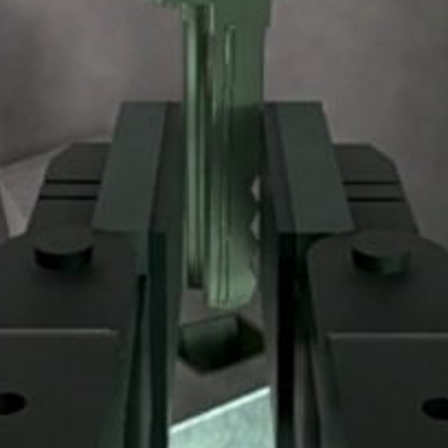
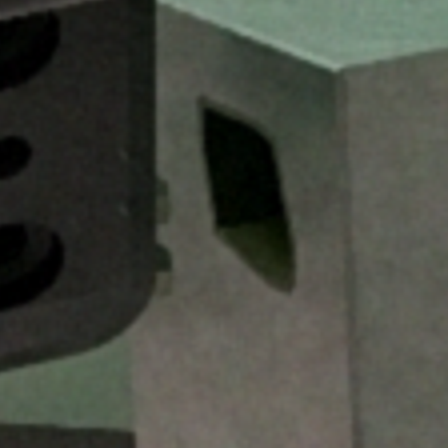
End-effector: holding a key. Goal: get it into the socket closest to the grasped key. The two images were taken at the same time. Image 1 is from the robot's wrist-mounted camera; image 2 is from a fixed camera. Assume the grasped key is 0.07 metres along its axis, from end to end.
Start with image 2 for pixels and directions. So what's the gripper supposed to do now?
Tilt the key's tail end 6.3° down in the image and 5.9° closer to the camera, pivoting on its leading end. Shift the key 0.0012 m up in the image and 0.0021 m closer to the camera. Then guide it straight in.
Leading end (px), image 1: [217, 297]
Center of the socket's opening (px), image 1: [216, 341]
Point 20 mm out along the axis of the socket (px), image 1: [191, 197]
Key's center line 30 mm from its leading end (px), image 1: [220, 72]
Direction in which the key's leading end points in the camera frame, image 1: [0.00, 0.92, 0.38]
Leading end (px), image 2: [171, 230]
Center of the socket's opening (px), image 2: [246, 195]
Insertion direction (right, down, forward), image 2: [0.90, -0.13, 0.42]
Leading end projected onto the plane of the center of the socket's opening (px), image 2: [235, 217]
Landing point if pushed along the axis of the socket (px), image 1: [222, 328]
